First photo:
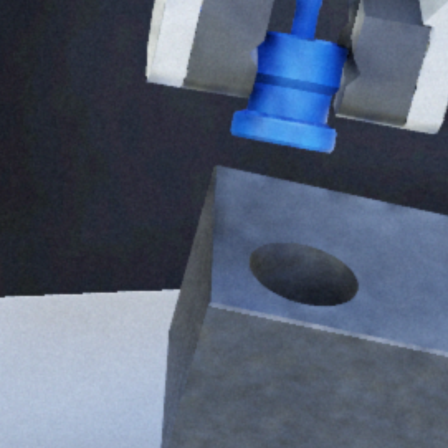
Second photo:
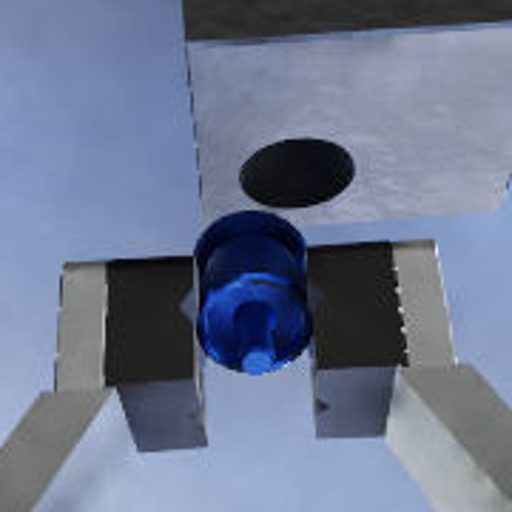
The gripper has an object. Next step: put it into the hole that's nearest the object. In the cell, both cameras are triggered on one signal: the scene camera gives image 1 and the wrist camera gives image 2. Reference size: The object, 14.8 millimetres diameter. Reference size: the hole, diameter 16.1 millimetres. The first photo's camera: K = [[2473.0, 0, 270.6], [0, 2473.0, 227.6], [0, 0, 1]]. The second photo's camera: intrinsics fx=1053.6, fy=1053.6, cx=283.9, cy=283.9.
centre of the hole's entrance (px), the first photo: (303, 273)
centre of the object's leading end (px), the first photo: (281, 144)
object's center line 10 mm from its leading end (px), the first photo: (294, 74)
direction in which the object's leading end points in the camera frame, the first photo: [-0.18, 0.98, 0.05]
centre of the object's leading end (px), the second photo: (251, 260)
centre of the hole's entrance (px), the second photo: (297, 175)
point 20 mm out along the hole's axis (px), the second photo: (312, 298)
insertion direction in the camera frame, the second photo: [-0.09, -0.85, 0.52]
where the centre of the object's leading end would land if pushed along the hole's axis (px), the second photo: (241, 155)
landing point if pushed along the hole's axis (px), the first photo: (252, 243)
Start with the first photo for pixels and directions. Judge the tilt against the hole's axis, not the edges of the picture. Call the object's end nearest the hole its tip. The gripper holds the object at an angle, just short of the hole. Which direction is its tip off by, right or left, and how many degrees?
Right, 6 degrees
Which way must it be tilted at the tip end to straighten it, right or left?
left
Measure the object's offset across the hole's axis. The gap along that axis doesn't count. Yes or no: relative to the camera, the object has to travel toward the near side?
Yes
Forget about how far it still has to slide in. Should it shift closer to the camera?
Yes
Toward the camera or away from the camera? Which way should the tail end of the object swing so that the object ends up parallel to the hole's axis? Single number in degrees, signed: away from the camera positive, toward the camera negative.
-27
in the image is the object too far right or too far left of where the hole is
too far left
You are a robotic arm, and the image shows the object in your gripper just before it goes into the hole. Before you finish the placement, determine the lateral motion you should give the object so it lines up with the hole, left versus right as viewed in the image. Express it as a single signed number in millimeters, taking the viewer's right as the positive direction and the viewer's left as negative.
+8.3 mm
